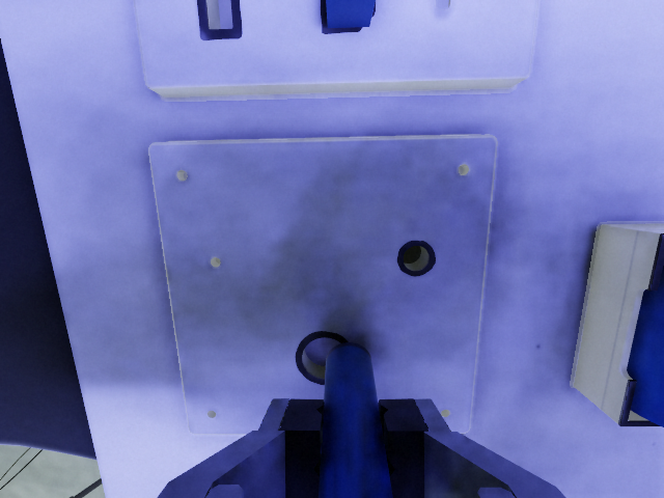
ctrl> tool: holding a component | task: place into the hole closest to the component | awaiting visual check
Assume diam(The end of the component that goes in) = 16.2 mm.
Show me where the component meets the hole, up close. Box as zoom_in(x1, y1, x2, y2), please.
zoom_in(200, 208, 490, 498)
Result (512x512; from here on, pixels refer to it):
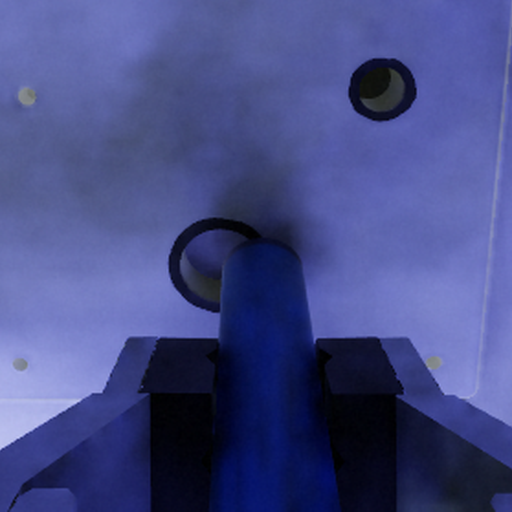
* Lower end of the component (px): (262, 269)
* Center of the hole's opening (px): (221, 266)
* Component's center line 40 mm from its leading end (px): (271, 484)
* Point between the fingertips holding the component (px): (267, 375)
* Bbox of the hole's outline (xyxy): [179, 229, 261, 302]
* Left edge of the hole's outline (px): (179, 266)
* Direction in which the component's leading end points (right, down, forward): [0.02, -0.34, 0.94]
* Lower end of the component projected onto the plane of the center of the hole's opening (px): (261, 261)
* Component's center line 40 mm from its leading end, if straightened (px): (274, 454)
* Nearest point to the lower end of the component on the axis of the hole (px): (220, 274)
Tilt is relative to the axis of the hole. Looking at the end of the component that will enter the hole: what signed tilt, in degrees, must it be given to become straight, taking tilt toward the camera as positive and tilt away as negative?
-7.5°
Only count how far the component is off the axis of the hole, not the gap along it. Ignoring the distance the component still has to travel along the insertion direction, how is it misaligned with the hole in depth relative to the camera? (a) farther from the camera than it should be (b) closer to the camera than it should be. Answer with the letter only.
b
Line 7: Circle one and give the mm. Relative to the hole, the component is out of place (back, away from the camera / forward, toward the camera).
Forward, toward the camera, 1 mm
